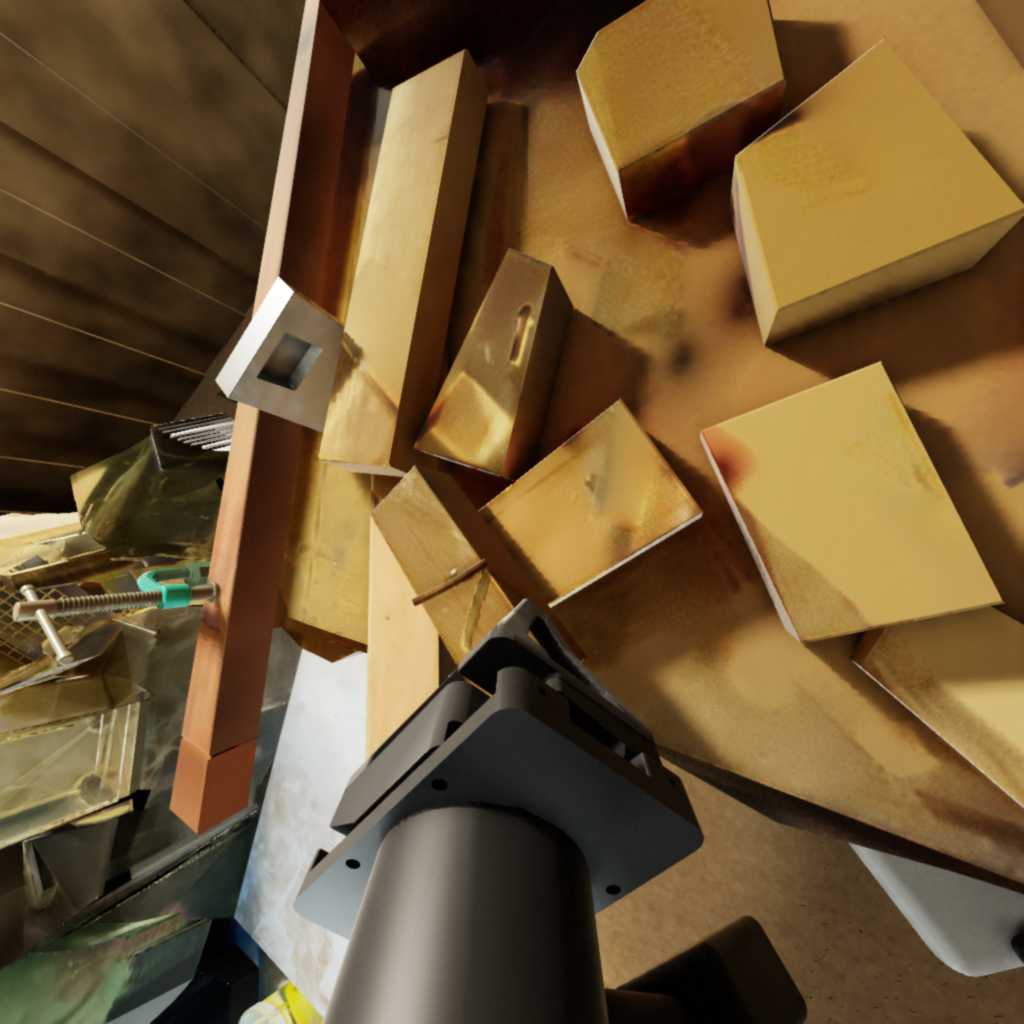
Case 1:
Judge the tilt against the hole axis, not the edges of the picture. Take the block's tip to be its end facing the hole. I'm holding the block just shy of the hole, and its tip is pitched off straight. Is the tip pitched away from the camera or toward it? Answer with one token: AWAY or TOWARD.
AWAY
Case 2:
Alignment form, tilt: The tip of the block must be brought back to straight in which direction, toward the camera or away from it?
The tip must be brought back 2° toward the camera.
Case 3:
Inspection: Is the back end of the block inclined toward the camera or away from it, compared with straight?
The back end is inclined 2° toward the camera.
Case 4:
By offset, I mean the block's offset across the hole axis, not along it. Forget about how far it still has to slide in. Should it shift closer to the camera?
No
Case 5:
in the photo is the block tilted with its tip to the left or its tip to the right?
right
